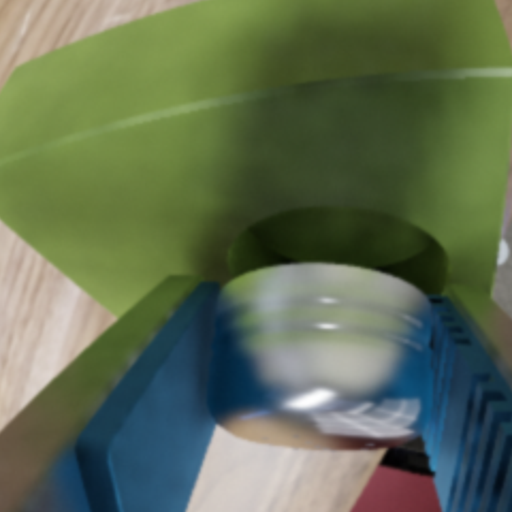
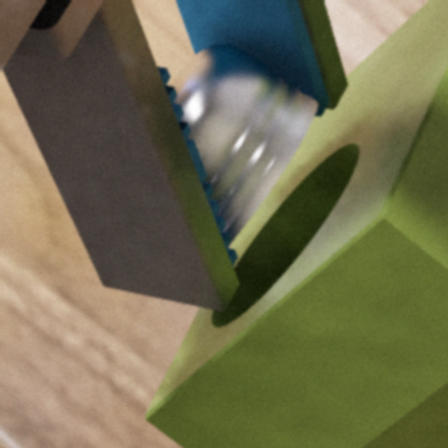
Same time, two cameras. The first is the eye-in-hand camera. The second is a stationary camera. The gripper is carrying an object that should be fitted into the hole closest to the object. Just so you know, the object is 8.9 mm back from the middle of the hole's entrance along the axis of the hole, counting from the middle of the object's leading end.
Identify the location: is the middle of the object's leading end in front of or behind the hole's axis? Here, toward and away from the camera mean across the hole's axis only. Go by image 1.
In front

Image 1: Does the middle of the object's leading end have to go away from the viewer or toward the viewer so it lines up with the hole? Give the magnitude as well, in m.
0.003 m away

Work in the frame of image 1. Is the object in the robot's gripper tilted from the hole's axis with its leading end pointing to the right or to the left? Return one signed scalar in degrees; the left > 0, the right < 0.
1

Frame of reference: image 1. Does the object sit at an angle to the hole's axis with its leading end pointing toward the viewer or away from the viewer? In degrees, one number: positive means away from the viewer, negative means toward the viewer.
-5

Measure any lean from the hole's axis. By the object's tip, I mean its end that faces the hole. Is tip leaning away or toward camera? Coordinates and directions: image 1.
toward

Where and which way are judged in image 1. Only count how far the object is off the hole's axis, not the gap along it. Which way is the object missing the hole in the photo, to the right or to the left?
It's missing it to the left.

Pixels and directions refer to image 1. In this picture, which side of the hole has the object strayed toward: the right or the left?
It has strayed toward the left.
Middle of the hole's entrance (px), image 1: (339, 275)
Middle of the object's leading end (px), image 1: (324, 311)
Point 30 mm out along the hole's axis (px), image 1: (328, 450)
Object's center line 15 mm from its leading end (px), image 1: (319, 405)
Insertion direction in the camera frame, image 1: [0.07, -0.93, 0.35]
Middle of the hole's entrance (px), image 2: (285, 234)
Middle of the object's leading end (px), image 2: (258, 186)
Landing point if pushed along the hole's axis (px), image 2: (299, 219)
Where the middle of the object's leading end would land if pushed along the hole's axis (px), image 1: (328, 263)

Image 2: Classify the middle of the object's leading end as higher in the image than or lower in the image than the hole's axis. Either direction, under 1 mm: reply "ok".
Higher
